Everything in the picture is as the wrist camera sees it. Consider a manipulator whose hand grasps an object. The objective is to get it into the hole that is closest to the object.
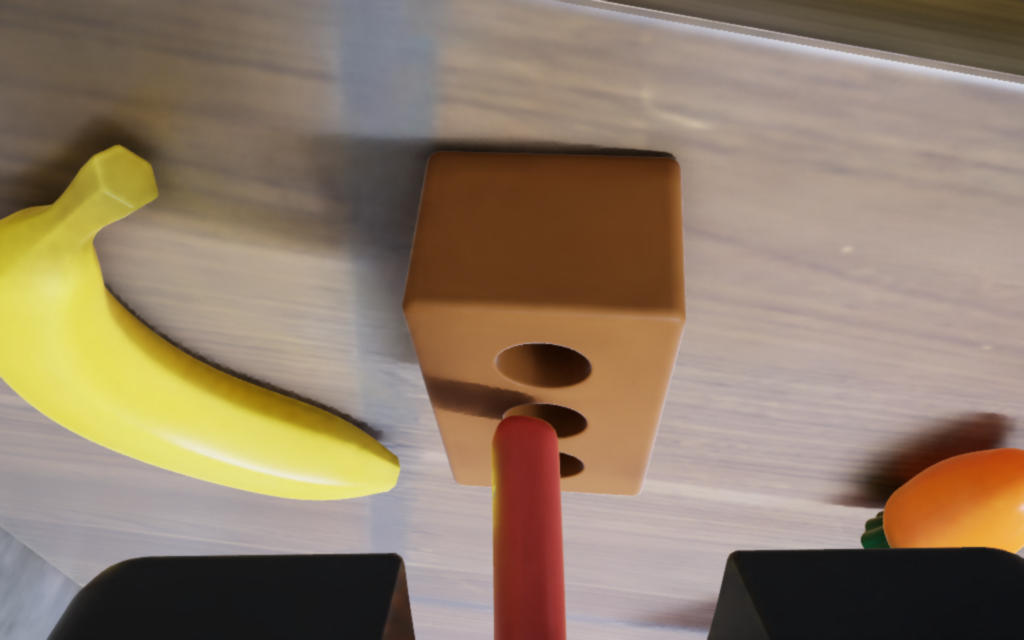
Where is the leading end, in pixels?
(524,424)
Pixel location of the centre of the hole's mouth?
(544,421)
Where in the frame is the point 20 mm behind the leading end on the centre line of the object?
(519,502)
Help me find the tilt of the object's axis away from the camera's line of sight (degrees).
55.9
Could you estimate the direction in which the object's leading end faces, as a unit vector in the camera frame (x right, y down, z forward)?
[0.06, -0.75, 0.66]
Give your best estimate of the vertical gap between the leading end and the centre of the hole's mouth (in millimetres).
4.2
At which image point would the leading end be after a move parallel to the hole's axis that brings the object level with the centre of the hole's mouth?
(525,407)
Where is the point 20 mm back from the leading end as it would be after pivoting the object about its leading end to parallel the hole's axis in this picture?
(517,509)
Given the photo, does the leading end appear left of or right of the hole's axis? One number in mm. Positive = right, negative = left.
-4.7
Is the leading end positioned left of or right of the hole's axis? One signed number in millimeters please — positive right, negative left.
-4.7
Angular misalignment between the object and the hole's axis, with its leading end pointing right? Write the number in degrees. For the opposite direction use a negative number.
-0.9
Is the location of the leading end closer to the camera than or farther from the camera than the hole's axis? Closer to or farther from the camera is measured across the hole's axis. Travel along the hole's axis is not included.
Closer
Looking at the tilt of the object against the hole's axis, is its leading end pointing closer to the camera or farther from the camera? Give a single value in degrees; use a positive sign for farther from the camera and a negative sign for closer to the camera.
9.9
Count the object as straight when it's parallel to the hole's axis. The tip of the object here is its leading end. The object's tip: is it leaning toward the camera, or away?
away
